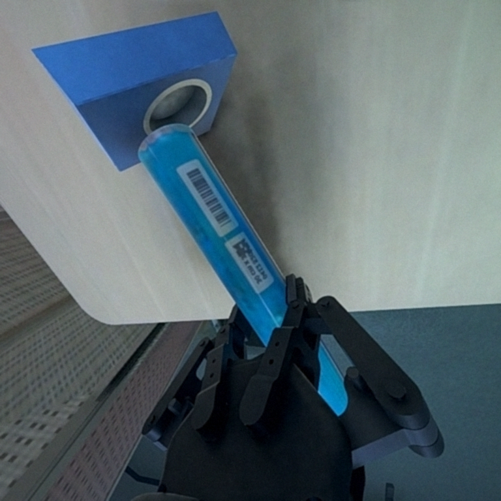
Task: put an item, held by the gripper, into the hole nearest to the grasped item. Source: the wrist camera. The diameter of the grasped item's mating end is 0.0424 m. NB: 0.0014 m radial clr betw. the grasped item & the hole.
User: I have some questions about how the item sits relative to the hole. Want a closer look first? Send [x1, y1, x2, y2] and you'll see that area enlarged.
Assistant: [80, 70, 360, 350]
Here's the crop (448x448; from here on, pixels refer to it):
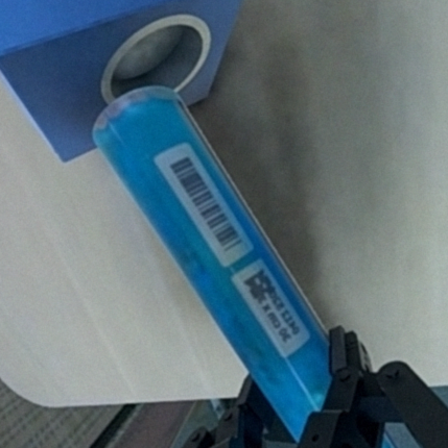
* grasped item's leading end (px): x=138, y=120
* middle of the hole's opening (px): x=158, y=69
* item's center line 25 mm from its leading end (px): x=171, y=171
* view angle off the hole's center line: 65°
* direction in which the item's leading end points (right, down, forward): [-0.52, -0.83, -0.19]
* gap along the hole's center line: 10.8 mm
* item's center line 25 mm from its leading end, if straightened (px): x=173, y=171
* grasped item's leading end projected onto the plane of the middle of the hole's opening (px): x=121, y=96
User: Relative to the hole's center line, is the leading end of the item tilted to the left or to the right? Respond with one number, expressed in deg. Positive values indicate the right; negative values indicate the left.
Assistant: 1
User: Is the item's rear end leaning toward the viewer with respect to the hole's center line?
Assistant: yes
